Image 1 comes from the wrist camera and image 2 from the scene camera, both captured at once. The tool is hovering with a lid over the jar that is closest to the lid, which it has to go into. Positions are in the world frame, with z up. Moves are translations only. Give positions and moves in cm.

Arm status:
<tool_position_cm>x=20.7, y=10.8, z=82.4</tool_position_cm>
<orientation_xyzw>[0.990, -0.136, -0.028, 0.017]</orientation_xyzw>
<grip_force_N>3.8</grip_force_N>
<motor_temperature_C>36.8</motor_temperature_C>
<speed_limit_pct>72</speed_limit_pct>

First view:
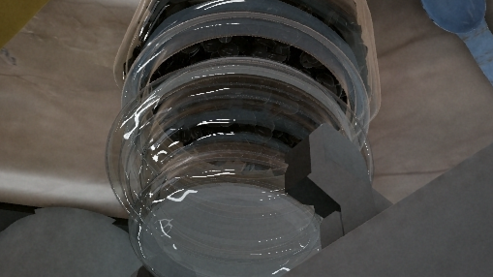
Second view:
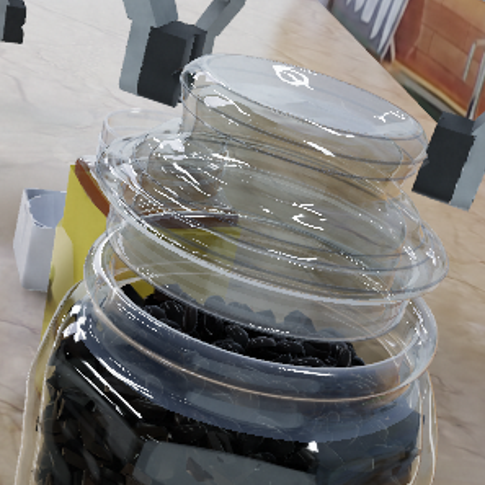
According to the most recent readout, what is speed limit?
72%
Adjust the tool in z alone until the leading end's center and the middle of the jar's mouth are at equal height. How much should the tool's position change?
x=0.0, y=0.0, z=-0.4
